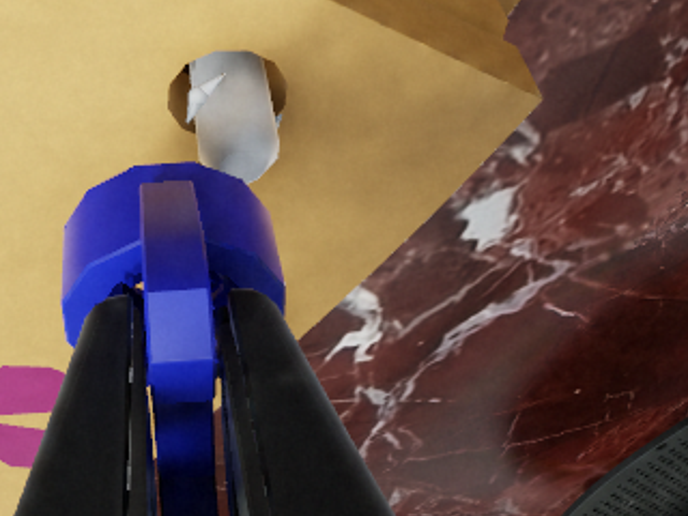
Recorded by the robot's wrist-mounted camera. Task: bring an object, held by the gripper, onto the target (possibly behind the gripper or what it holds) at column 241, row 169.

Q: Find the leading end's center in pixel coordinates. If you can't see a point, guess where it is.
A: (168, 237)
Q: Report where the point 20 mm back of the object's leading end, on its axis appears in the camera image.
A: (179, 375)
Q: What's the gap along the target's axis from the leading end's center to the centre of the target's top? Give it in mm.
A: 10 mm
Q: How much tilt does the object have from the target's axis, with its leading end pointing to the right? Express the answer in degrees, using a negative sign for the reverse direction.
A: -1
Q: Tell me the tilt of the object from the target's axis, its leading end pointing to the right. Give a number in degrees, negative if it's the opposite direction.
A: -1
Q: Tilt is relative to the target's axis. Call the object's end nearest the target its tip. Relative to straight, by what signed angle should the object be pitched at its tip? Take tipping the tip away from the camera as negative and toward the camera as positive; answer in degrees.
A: +6°
